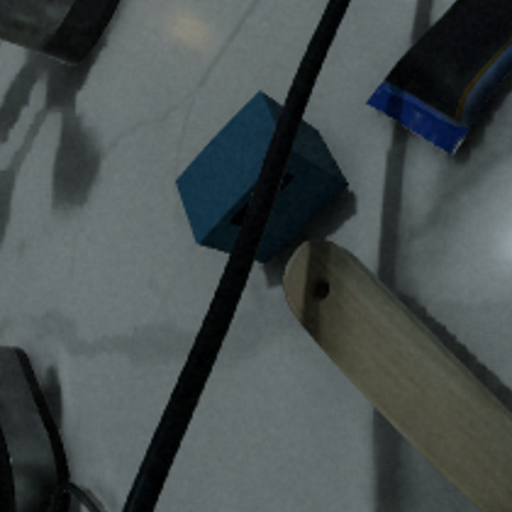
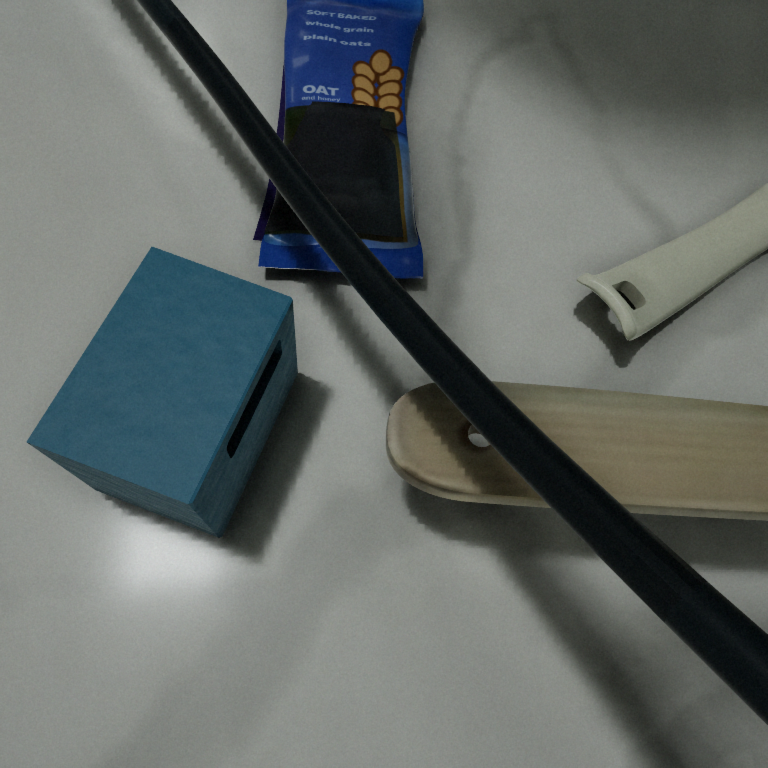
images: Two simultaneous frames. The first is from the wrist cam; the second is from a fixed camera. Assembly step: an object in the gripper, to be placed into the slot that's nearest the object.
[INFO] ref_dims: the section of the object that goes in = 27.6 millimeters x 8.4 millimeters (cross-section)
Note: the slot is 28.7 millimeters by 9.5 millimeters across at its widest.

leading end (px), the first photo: (299, 256)
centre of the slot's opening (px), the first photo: (261, 200)
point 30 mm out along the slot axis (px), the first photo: (290, 261)
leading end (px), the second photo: (386, 432)
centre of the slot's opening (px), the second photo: (256, 397)
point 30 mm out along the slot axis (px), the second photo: (379, 443)
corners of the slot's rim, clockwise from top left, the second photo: (280, 336), (282, 354), (231, 460), (225, 447)
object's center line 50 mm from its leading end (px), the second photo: (605, 452)
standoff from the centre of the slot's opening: 30.4 mm
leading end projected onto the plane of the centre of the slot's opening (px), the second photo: (262, 386)
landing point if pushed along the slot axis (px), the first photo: (269, 194)

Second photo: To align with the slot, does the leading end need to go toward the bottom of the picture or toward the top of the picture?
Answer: down

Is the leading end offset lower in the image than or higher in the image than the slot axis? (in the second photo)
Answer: higher

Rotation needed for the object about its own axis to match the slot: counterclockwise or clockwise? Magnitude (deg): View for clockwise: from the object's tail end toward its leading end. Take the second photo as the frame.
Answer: clockwise, 0.4 degrees

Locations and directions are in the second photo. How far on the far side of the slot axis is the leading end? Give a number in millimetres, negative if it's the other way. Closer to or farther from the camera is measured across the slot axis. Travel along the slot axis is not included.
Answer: 2.0

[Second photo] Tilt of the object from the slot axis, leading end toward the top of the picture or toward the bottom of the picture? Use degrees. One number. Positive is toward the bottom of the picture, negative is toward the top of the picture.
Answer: 15.0
